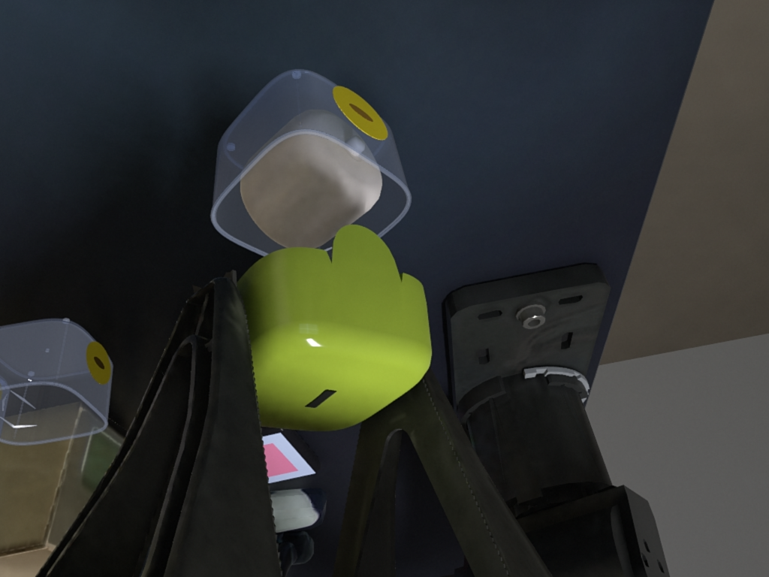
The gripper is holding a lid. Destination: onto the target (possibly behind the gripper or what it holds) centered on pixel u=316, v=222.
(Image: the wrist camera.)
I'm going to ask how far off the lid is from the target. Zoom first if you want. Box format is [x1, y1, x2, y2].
[130, 50, 490, 410]
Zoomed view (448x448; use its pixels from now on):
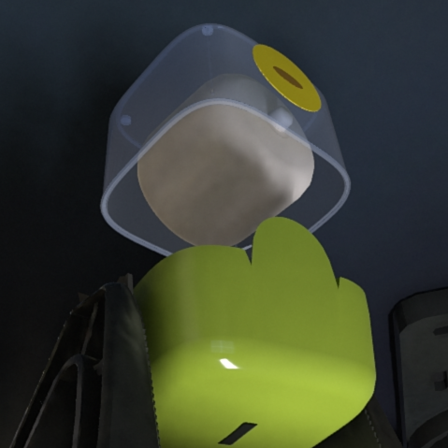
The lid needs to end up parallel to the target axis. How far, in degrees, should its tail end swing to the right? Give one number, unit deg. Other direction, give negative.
0
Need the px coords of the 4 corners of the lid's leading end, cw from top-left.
(267, 211), (308, 225), (191, 345), (153, 338)
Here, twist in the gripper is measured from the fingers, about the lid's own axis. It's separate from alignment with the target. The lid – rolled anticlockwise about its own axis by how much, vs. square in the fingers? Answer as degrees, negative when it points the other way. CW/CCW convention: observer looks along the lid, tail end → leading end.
10
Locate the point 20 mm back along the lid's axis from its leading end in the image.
(232, 378)
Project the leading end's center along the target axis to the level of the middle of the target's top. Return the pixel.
(216, 194)
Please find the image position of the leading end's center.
(224, 286)
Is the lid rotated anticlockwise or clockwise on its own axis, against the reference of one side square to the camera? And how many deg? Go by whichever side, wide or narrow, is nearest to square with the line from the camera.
clockwise, 32°
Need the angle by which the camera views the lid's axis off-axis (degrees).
56°
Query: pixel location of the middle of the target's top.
(231, 214)
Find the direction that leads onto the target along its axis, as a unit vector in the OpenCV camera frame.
[-0.14, -0.79, 0.60]
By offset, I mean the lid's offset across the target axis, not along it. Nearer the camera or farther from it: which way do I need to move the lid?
Farther from it.
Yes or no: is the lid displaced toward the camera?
Yes
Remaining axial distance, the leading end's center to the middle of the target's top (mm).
25.2 mm
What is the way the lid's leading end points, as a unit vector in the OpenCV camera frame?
[-0.14, -0.83, 0.54]
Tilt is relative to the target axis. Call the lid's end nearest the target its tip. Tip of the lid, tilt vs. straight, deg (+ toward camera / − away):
4°
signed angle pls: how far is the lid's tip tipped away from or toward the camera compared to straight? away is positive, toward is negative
-4°
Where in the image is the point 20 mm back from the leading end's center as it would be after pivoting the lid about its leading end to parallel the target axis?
(232, 374)
